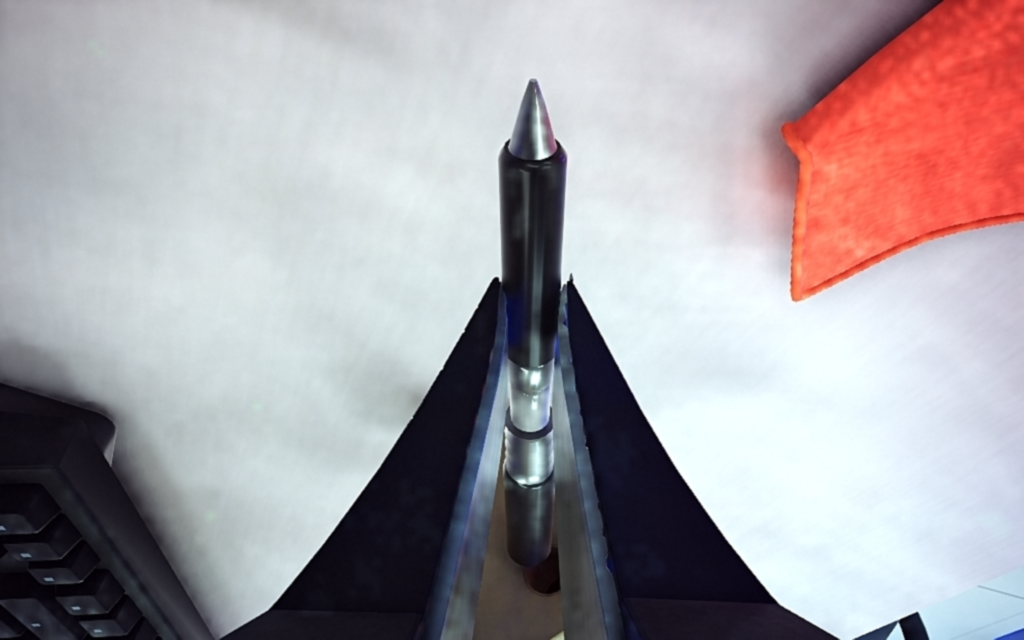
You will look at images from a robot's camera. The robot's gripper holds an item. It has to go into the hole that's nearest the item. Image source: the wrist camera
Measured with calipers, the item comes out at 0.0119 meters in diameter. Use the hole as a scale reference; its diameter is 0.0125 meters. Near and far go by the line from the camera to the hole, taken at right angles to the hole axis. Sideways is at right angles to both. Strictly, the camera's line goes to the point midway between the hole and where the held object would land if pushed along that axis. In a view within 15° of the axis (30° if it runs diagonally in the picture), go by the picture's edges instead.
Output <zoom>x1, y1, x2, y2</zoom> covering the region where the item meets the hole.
<zoom>400, 430, 610, 640</zoom>
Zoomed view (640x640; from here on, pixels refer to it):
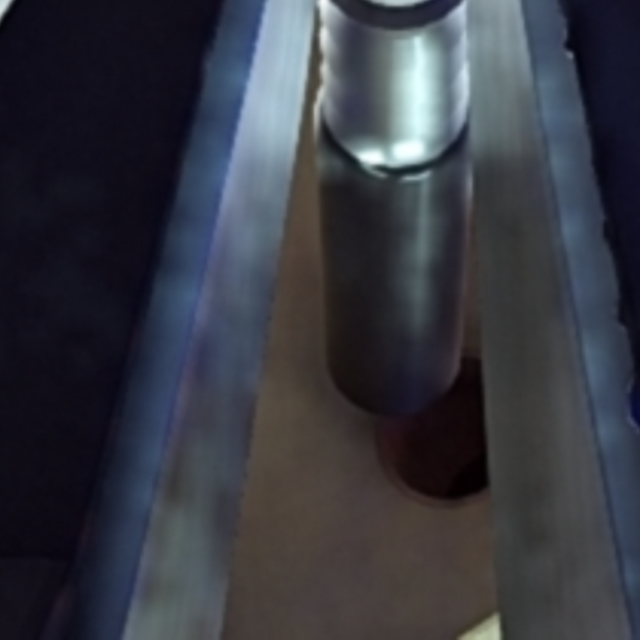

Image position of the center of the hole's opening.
[453, 426]

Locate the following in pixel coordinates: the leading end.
[392, 356]

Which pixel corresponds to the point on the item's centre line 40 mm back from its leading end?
[394, 104]

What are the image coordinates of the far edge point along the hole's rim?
[418, 369]

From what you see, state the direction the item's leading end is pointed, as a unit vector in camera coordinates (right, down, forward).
[0.01, 0.71, 0.71]

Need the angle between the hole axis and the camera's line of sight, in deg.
28°

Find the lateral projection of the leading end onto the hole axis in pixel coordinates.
[448, 417]

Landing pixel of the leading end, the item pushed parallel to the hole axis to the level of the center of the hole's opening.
[397, 365]

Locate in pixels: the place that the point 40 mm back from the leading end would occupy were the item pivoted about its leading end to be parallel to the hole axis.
[243, 115]

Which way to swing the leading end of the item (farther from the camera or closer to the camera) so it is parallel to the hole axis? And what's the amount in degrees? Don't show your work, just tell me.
Closer, 8°

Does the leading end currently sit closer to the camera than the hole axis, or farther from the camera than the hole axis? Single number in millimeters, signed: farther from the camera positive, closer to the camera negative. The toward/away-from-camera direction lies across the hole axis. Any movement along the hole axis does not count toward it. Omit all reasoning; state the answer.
8

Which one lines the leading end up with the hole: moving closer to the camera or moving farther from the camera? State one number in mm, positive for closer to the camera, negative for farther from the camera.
8
